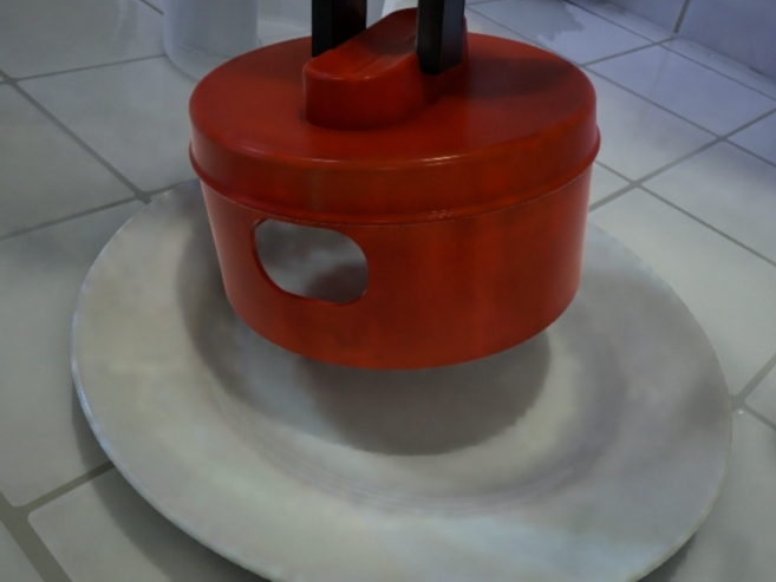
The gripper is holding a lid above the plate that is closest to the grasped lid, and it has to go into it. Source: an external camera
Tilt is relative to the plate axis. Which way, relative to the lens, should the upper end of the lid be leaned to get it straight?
Toward the lens
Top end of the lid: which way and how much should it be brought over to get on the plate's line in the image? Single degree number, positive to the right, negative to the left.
14°
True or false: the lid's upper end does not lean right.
true
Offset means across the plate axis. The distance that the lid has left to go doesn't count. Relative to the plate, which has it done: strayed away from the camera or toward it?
away
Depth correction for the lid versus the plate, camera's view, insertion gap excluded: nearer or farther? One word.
nearer
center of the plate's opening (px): (415, 313)
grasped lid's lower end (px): (406, 258)
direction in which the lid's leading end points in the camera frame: [0.01, 0.87, 0.49]
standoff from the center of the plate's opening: 14.5 mm
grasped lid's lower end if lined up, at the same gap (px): (424, 279)
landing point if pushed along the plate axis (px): (398, 291)
